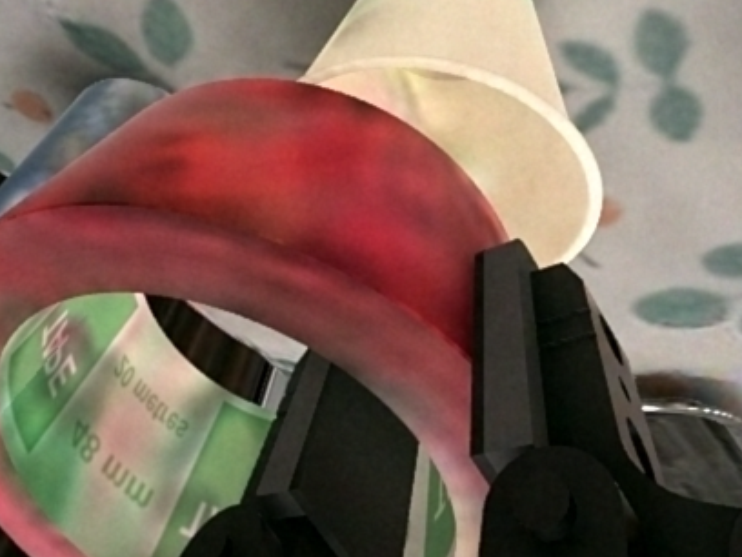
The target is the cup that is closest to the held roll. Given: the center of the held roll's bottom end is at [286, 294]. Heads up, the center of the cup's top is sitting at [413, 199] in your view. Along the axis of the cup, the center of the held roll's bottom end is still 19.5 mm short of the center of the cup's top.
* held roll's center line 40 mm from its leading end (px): [216, 452]
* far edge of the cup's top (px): [382, 288]
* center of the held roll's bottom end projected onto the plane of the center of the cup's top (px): [309, 227]
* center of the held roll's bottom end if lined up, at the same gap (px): [400, 272]
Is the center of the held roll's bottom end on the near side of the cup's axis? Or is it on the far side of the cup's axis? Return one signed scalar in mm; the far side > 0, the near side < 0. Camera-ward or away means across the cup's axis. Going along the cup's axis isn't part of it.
+21
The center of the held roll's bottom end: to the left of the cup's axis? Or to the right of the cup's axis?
left
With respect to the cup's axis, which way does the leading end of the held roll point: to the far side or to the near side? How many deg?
far side, 18°
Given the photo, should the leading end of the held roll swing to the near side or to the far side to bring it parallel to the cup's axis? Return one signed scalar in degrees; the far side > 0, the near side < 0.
-18
